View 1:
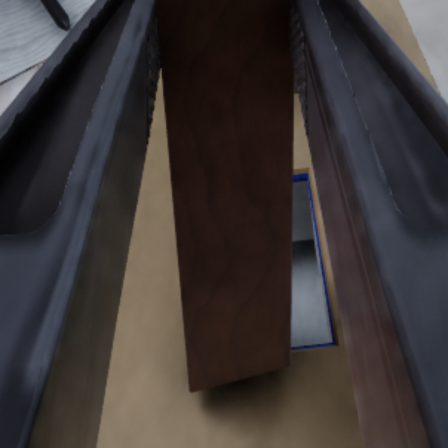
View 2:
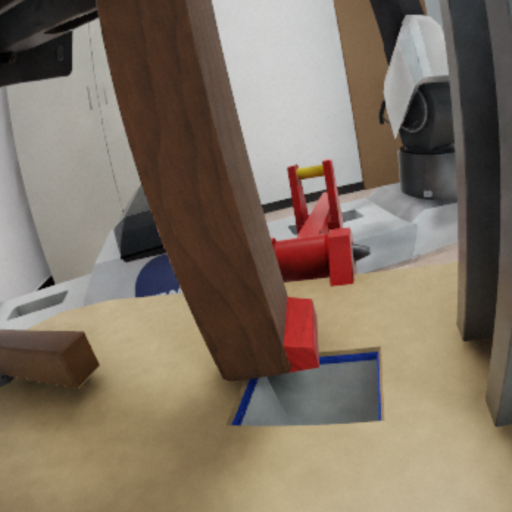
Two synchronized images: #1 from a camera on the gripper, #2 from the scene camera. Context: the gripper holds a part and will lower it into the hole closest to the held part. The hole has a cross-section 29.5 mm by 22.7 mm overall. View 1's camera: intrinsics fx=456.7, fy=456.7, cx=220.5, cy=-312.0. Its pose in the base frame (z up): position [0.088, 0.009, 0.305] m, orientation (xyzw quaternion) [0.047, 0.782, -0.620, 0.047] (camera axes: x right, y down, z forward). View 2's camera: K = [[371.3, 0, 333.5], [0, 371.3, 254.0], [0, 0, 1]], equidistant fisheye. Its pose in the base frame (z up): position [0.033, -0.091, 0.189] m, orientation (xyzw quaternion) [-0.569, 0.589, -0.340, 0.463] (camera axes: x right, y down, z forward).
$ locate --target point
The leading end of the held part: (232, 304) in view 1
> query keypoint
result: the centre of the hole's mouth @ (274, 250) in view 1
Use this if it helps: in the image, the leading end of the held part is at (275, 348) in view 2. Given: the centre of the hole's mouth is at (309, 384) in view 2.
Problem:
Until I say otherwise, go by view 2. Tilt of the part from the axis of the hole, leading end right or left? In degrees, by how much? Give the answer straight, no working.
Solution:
3.4° right
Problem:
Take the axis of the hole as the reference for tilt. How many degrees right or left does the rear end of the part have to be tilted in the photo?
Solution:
3.4° right.
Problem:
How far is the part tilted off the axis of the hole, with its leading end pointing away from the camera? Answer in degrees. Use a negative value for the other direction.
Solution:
4.8
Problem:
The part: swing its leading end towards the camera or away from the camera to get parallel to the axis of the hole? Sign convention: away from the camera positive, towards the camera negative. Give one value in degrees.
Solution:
-4.8
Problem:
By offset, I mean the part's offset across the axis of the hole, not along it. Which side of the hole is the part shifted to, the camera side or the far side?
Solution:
The far side, 13.4 mm.
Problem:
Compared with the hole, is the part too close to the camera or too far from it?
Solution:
Too far
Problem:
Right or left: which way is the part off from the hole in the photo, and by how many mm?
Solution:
Left, 5.4 mm
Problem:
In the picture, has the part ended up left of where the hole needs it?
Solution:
Yes
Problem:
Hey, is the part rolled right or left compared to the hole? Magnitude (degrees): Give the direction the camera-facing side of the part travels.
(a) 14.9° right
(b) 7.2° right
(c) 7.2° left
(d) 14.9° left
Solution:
b
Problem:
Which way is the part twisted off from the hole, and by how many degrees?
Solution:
Counterclockwise, 7.2°
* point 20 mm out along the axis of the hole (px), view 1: (266, 195)
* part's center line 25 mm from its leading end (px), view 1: (229, 234)
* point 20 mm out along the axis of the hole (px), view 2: (289, 306)
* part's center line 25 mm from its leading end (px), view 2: (243, 258)
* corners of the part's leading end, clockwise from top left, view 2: (239, 329), (317, 315), (319, 370), (226, 384)
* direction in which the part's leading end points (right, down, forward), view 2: [0.19, 0.88, 0.43]
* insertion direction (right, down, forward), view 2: [0.16, 0.93, 0.34]
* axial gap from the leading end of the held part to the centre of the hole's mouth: 3.1 mm
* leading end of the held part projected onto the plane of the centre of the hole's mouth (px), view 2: (277, 358)
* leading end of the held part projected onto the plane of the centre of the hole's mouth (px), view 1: (234, 313)
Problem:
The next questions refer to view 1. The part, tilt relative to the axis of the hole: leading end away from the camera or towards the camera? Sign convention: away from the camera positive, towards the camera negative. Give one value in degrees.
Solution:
2.5
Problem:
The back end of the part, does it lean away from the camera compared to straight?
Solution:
No
